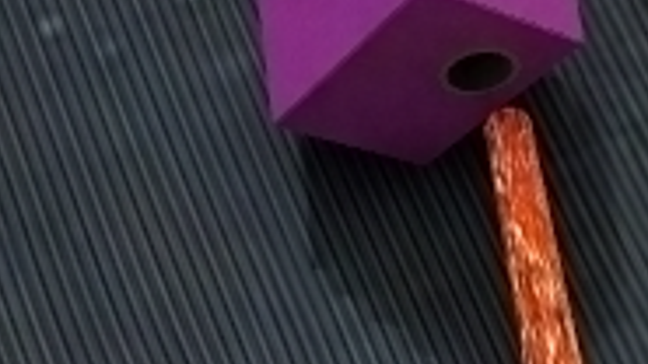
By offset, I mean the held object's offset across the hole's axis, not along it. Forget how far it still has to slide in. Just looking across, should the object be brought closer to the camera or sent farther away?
closer

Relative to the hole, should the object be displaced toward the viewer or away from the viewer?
Toward the viewer

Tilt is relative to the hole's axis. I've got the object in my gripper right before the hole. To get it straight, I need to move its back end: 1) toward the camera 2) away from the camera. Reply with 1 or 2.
2

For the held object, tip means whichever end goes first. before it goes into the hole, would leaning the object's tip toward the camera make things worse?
no

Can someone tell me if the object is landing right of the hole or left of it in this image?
It's landing right of it.

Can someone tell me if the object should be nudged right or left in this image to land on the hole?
It should be nudged left.

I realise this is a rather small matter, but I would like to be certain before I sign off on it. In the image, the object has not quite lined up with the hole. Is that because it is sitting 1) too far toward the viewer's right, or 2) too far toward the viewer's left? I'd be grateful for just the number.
1
